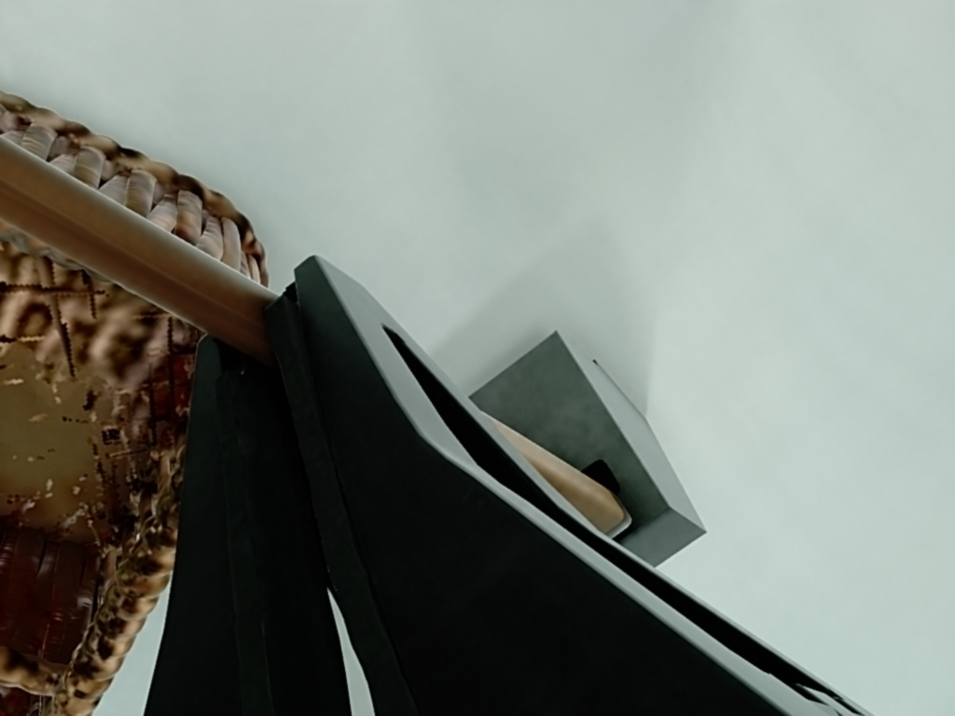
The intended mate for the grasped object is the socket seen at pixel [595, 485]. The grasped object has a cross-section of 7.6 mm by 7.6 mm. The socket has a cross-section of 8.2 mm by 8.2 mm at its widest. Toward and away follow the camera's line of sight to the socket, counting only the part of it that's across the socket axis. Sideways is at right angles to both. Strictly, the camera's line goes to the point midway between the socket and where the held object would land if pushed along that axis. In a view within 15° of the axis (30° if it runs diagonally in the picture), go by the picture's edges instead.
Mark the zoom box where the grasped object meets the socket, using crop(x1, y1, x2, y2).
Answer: crop(500, 380, 740, 620)
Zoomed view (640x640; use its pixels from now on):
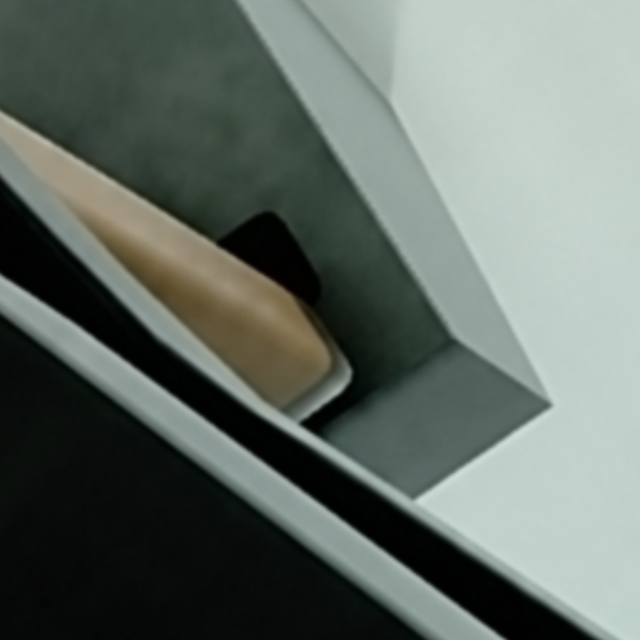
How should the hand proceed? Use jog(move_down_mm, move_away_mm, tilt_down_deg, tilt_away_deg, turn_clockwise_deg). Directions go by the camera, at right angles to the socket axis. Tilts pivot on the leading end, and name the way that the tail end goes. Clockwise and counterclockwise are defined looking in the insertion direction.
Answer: jog(-4.0, 7.2, 0, 1, 2)
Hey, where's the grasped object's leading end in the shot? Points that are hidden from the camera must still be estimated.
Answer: (290, 368)
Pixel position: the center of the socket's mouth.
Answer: (254, 281)
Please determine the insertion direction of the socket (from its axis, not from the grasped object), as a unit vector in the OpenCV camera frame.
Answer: [0.45, 0.32, 0.84]
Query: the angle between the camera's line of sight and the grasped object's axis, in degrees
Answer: 22 degrees
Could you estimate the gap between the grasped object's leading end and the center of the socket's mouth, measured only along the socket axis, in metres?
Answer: 0.0035 m
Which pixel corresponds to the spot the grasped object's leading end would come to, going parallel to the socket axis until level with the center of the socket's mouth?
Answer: (307, 378)
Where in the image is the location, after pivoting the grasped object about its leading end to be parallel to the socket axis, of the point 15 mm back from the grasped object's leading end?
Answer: (210, 323)
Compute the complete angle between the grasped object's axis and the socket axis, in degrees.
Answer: 1 degree
